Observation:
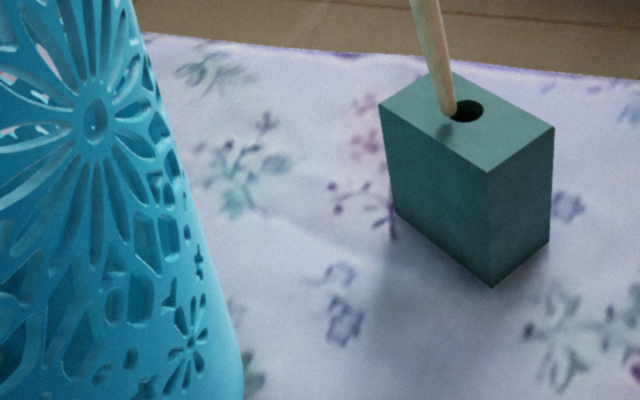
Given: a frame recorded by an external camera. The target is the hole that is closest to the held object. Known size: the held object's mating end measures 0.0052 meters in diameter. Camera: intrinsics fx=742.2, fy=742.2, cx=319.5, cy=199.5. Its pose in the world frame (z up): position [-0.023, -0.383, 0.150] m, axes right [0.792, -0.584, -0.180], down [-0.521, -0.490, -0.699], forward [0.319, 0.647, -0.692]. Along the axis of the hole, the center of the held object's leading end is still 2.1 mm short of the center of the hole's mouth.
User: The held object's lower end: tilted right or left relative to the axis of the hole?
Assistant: Right
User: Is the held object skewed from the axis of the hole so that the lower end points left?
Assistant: No
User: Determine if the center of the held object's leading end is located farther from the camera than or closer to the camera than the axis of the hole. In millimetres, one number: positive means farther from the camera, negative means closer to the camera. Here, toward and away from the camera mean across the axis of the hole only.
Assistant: -2.7
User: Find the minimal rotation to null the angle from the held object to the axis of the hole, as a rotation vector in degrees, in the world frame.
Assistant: [6, 4, 0]
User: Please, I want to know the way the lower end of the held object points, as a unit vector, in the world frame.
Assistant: [0.06, -0.11, -0.99]
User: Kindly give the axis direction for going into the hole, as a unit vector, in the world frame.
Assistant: [0.00, 0.00, -1.00]
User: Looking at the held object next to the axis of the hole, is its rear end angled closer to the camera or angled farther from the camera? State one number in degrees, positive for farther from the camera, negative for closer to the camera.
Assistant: 3
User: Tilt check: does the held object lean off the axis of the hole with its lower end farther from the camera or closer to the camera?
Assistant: Closer
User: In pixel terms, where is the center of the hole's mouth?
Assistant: x=465, y=111
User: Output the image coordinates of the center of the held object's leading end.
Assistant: x=449, y=112
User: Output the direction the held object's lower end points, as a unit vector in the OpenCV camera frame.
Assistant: [0.29, 0.72, 0.63]
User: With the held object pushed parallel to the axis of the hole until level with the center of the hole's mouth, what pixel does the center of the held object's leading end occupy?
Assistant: x=450, y=120
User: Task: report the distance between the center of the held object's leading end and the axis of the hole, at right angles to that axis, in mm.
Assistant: 4.5
